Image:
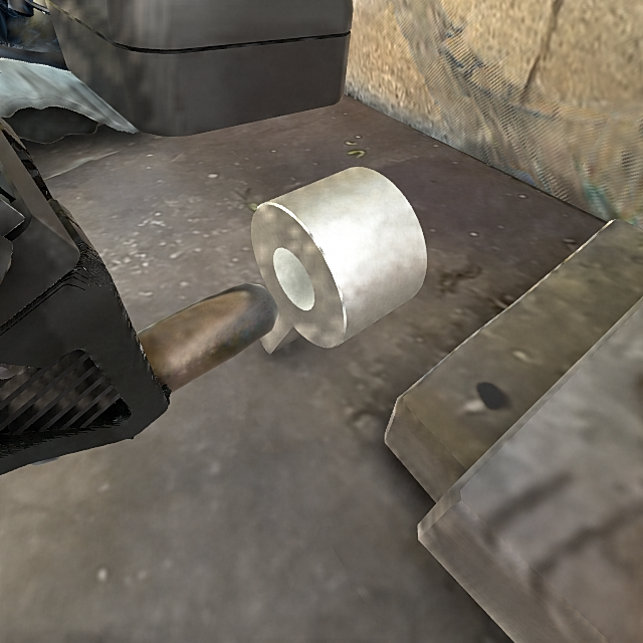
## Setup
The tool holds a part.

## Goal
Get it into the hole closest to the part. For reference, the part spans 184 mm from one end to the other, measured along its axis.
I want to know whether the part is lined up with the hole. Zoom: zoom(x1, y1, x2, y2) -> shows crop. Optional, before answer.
zoom(90, 150, 350, 410)
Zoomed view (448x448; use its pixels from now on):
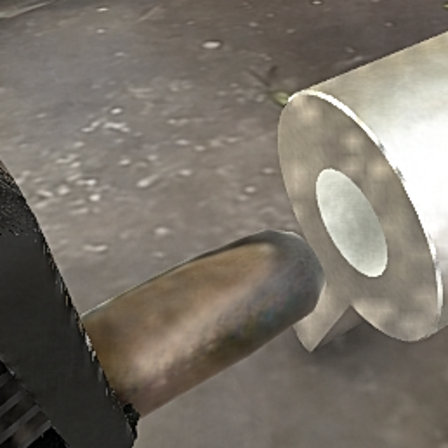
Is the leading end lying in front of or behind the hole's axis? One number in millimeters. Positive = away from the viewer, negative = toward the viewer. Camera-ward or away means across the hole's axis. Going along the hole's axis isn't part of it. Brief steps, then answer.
Leading end at (310, 260), hole at (350, 225)
Gap along the axis ≈ 9.7 mm
Pushed straight in, it lands at (346, 240)
Its miss has a component of 11.0 px away from the viewer
Scale that way ≈ 1.8 px/mm
Offset = 11.0 / 1.8 = 6.1 mm
=> +6.1
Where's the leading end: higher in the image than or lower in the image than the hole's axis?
lower
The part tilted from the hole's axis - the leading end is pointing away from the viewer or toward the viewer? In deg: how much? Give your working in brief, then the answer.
If it were straight, the part would be seen about 71° from end-on
It's seen about 71° from end-on
Its back end leans 71 - 71 = 0°
=> 0°
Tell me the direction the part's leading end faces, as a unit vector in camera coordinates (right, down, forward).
[0.78, -0.47, 0.41]
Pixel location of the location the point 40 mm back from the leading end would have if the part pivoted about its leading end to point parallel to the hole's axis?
(138, 351)
